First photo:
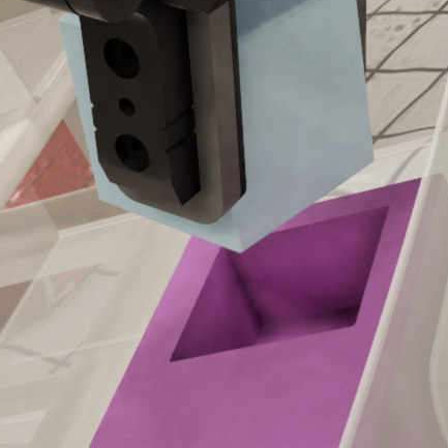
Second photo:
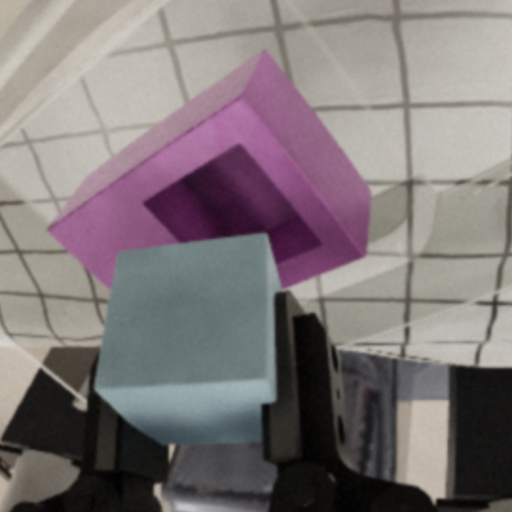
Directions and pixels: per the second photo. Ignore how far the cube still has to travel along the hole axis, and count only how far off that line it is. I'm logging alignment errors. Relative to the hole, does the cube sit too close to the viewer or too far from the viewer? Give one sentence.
It sits too far from the viewer.
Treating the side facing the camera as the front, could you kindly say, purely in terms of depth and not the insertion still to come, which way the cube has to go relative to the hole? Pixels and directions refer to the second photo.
Toward the front
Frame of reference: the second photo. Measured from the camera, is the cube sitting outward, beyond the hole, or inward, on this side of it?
Outward
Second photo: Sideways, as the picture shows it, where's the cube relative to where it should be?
Too far right
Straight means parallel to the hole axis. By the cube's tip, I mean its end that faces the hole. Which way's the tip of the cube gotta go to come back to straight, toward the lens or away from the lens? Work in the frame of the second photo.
Away
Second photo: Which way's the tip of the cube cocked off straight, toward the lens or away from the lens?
Toward
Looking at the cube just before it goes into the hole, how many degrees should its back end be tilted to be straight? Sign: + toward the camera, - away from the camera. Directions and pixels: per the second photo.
+6.5°
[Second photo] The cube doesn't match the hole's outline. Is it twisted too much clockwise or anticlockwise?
clockwise
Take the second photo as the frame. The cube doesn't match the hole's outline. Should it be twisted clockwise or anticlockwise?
anticlockwise
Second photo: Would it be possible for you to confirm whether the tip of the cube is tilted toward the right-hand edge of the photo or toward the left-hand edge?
It is tilted toward the left-hand edge.
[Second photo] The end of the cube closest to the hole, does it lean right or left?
It leans left.
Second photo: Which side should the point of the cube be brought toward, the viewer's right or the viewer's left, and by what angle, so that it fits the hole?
The viewer's right, 14.4°
